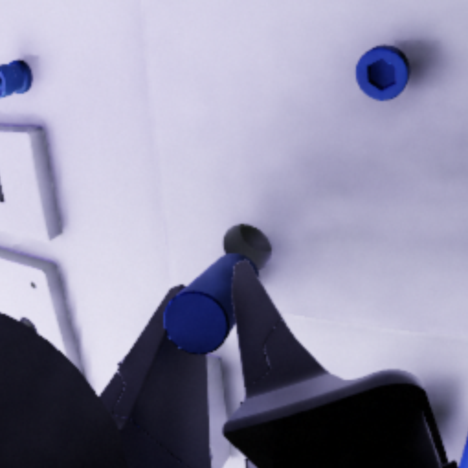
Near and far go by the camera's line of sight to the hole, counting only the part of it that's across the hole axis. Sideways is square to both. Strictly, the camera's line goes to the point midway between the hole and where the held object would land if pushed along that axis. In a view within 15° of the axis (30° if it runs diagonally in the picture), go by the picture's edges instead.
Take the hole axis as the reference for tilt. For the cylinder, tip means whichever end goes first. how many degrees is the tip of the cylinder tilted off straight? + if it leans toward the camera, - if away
-22°
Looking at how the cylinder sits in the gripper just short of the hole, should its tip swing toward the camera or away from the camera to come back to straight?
Its tip should swing 22° toward the camera.
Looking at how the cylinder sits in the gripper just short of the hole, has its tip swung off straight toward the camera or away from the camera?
Its tip has swung 22° away from the camera.
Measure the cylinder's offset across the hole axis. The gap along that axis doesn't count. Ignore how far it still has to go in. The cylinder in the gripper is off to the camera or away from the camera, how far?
Away from the camera, 9.3 mm.
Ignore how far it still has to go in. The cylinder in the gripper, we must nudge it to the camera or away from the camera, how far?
To the camera, 9.3 mm.
